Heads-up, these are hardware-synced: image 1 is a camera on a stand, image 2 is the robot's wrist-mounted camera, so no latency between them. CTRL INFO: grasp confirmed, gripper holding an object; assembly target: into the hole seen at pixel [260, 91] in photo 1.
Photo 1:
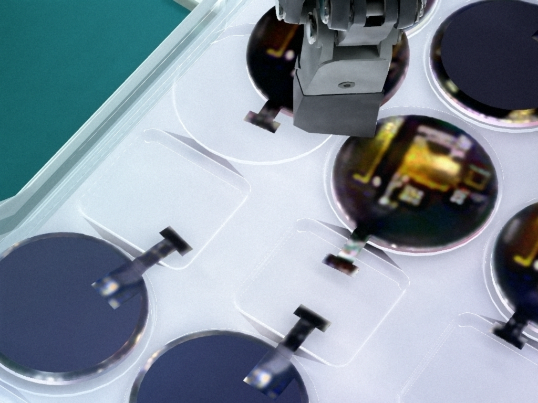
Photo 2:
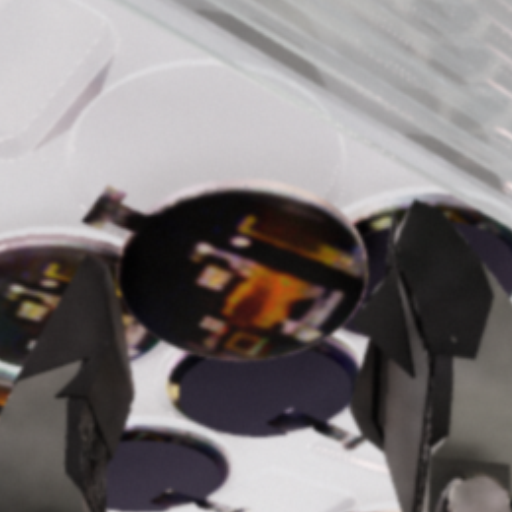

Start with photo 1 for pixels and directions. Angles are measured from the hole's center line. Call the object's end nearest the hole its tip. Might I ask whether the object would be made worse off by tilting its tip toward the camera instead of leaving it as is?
No
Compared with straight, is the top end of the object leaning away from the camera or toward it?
Toward
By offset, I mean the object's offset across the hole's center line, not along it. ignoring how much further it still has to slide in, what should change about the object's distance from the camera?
make it closer
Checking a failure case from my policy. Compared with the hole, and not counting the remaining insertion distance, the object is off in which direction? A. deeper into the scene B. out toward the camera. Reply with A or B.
A
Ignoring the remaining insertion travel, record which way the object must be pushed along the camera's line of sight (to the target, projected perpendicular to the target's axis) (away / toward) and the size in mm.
Toward, 8.2 mm
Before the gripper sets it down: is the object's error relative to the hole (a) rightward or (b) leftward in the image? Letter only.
a
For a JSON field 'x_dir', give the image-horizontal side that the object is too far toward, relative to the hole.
right
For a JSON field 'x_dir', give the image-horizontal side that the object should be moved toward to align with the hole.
left
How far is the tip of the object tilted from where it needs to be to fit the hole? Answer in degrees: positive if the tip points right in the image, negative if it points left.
+5°
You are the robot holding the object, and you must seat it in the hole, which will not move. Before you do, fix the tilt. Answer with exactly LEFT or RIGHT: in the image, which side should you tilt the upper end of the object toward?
RIGHT
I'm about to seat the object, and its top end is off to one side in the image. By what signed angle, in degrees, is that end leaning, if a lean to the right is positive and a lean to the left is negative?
-5°
